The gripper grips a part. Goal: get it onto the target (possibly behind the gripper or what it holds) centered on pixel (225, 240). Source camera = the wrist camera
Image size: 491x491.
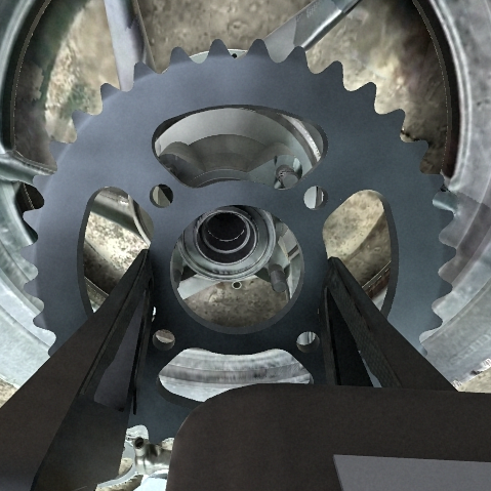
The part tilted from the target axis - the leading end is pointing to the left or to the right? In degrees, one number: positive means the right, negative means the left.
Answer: -1.2

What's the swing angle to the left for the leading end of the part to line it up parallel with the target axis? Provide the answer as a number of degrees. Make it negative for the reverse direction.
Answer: -1.2

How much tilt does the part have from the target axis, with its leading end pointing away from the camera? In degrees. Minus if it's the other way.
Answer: 14.7

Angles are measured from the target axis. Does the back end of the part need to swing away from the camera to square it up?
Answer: Yes

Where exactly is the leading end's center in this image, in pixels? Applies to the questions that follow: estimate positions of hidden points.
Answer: (236, 267)

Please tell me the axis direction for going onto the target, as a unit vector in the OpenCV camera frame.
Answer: [0.02, -0.38, 0.93]

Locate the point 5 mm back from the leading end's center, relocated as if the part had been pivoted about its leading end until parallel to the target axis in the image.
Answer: (236, 273)

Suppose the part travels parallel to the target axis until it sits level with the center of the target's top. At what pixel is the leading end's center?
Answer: (235, 239)

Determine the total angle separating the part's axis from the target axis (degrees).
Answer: 14.7
